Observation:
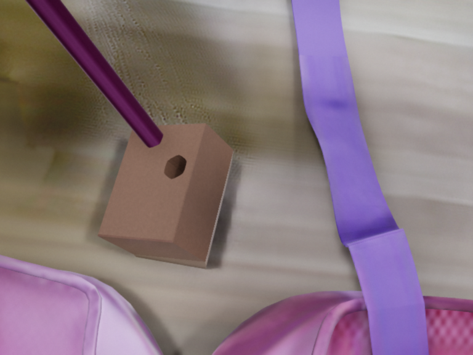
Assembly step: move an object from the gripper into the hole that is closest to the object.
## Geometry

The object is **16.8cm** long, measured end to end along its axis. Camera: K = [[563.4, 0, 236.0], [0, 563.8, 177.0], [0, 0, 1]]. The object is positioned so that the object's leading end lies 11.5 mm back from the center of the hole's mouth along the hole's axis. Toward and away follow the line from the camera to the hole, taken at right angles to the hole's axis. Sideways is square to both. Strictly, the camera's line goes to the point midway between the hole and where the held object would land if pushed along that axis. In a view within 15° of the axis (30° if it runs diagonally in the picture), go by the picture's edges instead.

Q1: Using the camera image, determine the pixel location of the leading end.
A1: (154, 139)
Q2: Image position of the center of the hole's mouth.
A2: (175, 166)
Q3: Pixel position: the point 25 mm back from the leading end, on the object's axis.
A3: (120, 97)
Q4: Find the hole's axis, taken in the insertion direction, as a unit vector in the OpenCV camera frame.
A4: [0.46, 0.42, 0.78]
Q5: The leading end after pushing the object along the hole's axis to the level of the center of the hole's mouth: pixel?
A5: (170, 153)
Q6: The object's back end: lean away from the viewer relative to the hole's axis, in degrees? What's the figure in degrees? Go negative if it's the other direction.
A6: -2
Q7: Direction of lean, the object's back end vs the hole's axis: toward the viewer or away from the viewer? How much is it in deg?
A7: 2 deg toward
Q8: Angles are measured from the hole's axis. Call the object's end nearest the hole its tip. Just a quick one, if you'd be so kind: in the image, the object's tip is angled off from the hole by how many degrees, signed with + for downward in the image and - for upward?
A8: +9°
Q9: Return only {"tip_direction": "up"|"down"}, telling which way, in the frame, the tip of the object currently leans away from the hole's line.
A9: {"tip_direction": "down"}
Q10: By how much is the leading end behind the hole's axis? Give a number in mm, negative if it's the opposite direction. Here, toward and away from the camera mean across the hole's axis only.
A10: 6.5
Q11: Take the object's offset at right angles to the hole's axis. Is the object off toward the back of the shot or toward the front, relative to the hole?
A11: Toward the back
